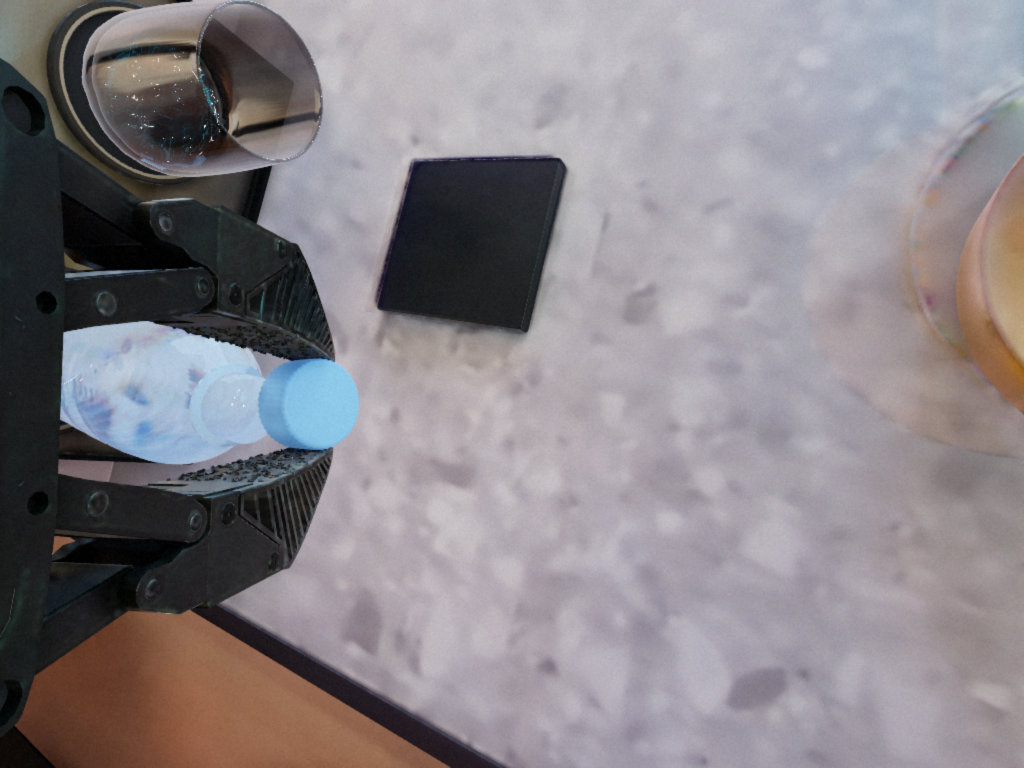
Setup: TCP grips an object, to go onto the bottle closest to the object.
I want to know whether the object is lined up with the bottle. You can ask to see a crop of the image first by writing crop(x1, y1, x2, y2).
crop(160, 270, 380, 490)
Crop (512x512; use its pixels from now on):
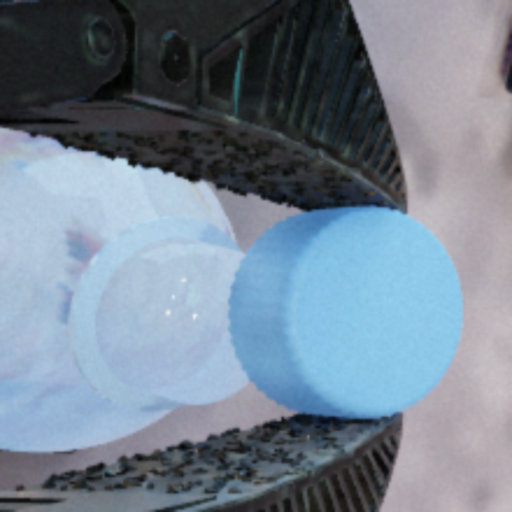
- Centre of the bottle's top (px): [211, 326]
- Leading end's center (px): [324, 312]
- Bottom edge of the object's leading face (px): [299, 413]
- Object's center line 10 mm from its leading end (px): [365, 312]
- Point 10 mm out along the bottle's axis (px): [252, 338]
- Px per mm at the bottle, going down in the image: 6.4
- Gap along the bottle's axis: 25.5 mm
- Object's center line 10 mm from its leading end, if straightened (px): [371, 324]
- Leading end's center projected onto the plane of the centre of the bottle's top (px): [213, 282]
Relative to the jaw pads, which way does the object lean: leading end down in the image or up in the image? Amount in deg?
Down, 0.3 deg
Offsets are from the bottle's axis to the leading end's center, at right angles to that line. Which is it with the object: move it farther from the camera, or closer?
Move it farther from the camera, 2.3 mm.
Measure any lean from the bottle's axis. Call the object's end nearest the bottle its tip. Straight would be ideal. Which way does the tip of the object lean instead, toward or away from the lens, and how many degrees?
Away from the lens, 8.9°
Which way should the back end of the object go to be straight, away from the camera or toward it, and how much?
Away from the camera, 8.9 degrees.
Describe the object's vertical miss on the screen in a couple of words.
Too far up
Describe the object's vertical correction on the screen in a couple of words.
Move it down
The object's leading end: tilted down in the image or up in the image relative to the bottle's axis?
Down
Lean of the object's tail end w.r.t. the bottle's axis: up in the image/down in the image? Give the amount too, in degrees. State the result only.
Up, 8.7 deg
